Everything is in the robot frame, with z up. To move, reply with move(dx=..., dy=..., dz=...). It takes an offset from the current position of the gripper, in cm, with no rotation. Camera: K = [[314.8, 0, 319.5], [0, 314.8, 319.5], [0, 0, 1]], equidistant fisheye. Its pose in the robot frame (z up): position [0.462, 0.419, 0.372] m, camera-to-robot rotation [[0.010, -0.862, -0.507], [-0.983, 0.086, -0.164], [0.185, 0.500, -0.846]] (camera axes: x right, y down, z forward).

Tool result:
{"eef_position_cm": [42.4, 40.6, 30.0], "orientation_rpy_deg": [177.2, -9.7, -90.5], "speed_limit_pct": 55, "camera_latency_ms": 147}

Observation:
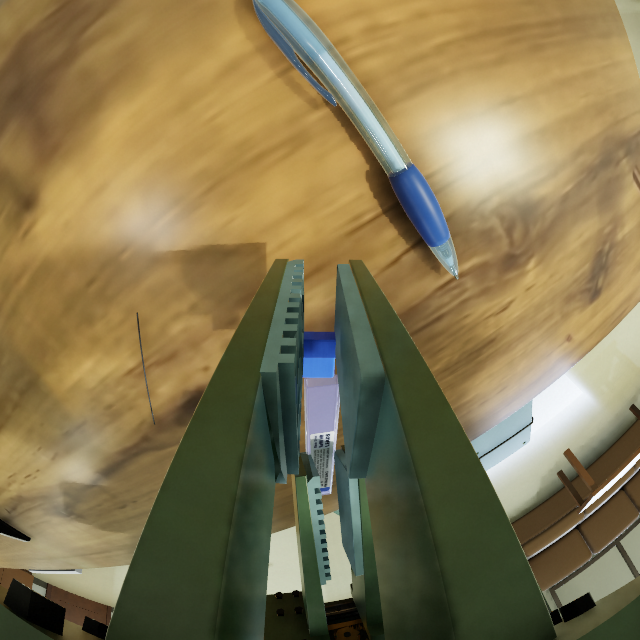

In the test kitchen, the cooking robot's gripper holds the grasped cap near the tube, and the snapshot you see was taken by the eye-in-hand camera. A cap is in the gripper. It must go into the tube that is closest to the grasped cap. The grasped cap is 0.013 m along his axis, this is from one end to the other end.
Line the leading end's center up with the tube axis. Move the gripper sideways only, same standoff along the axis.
move(dx=0.0, dy=-0.2, dz=-0.1)
